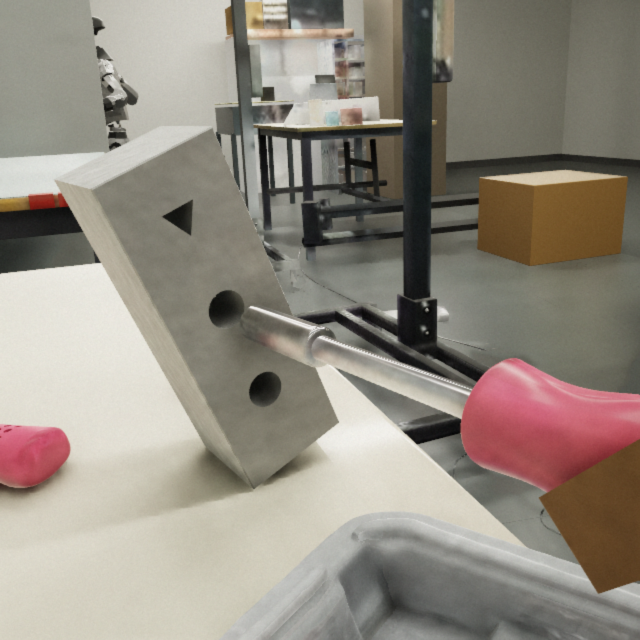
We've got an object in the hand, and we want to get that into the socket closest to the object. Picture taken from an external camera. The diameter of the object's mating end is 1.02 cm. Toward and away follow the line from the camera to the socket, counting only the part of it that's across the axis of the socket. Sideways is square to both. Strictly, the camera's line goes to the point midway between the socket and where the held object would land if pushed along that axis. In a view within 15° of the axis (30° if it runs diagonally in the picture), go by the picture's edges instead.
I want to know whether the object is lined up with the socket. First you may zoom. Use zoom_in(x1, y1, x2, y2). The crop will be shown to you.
zoom_in(160, 220, 340, 400)
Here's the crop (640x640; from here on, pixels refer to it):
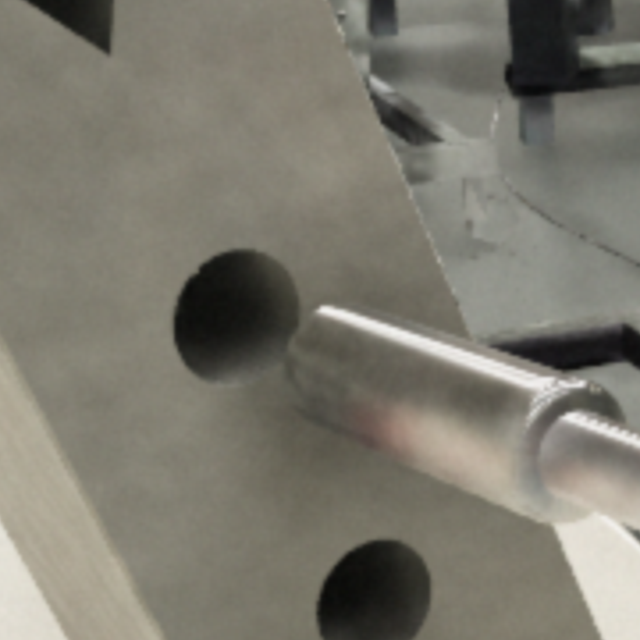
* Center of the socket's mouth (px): [237, 318]
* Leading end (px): [337, 365]
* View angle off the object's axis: 31 degrees
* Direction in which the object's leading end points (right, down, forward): [-0.55, -0.18, 0.81]

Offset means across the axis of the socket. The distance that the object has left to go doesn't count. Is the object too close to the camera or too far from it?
Too far

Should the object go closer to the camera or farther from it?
Closer

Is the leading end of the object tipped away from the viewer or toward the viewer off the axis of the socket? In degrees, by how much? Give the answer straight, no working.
2 degrees away

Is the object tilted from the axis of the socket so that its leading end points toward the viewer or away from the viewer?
Away

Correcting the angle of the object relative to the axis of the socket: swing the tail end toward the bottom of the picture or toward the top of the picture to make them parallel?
Down

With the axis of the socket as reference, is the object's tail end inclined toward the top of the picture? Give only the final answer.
Yes
